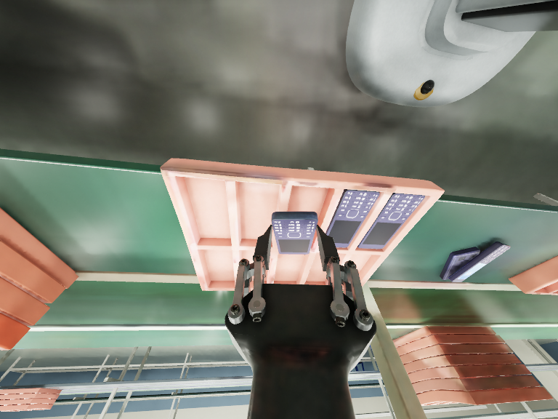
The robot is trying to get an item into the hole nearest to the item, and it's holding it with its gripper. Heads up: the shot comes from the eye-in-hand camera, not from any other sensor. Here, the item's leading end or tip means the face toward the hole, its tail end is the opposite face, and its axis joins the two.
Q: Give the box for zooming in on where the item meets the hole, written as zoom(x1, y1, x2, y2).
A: zoom(230, 130, 370, 270)
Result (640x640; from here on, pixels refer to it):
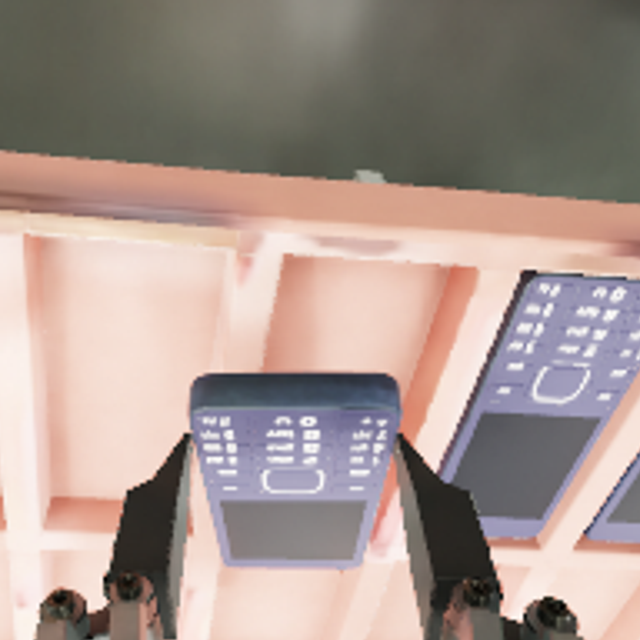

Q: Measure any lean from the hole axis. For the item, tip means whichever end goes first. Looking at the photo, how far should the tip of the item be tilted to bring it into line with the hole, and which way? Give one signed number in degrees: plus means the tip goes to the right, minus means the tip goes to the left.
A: -7.8°

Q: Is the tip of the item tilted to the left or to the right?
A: The tip is tilted to the right.

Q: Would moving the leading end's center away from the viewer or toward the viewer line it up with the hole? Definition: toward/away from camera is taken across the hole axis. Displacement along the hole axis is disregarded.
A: Away

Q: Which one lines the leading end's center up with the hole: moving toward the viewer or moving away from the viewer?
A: Away

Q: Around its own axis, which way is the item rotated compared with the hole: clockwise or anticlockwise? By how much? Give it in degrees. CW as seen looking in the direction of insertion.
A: Anticlockwise, 11.1°

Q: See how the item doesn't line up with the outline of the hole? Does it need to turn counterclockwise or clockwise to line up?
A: clockwise

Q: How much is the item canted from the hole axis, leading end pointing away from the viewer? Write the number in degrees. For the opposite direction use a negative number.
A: -16.9

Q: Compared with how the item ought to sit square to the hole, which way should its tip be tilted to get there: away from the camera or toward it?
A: Away from the camera

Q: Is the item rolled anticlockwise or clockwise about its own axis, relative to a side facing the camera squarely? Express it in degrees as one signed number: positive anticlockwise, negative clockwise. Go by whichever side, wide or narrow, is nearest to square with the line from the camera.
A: -0.6

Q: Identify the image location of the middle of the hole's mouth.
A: (335, 423)

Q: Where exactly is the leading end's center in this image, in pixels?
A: (292, 470)

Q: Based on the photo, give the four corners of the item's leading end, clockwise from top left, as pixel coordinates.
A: (195, 367), (392, 365), (354, 536), (228, 535)

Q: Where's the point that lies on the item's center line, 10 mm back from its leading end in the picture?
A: (292, 498)

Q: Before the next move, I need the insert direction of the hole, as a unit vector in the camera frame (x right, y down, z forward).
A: [-0.04, -0.64, 0.77]

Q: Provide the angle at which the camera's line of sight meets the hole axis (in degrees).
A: 45.5°

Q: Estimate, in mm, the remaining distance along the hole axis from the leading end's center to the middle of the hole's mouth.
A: 23.2 mm

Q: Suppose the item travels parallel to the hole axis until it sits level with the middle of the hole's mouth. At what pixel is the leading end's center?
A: (284, 421)

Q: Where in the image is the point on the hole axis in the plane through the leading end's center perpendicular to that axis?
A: (345, 472)
